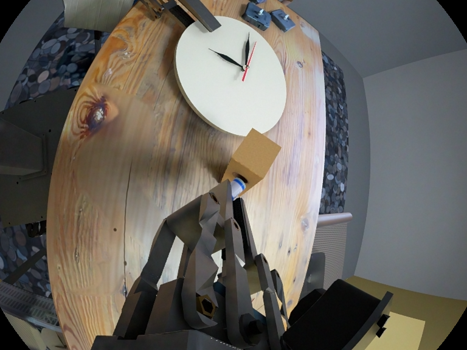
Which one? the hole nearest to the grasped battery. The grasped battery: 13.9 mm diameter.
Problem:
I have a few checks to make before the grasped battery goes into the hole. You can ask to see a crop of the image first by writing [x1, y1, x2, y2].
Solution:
[210, 130, 310, 230]
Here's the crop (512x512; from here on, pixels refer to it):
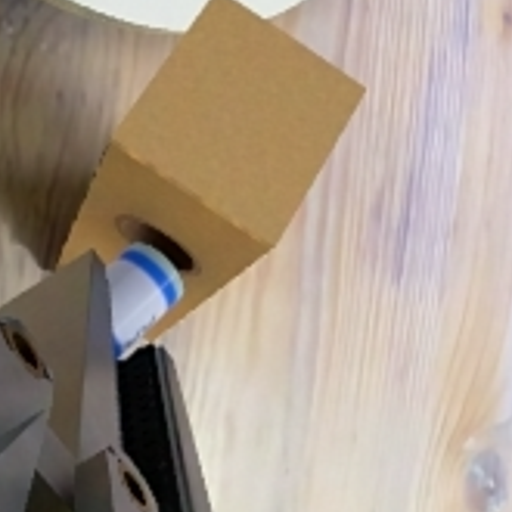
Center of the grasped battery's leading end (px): [157, 269]
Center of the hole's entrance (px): [157, 246]
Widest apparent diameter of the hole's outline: 85 px
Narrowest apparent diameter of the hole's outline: 27 px
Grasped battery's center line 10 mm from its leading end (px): [123, 302]
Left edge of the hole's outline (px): [121, 222]
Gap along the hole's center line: 2.9 mm
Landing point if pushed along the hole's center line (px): [165, 257]

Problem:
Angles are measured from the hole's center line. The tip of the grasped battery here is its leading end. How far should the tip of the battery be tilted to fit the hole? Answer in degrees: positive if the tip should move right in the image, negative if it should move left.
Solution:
-12°
